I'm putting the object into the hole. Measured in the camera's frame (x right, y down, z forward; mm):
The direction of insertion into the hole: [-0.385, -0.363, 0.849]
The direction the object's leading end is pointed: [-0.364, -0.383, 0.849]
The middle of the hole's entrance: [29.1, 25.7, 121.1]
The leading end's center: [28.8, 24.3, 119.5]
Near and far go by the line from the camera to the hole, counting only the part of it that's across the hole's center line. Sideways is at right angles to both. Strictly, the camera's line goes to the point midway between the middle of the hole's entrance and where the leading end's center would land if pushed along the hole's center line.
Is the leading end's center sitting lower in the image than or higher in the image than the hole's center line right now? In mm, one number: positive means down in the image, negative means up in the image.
-0.8
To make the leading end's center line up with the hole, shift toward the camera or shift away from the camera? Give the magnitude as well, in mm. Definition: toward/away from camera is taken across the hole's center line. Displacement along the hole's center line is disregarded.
away, 1.8 mm
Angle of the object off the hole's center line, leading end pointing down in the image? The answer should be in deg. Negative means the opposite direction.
-2
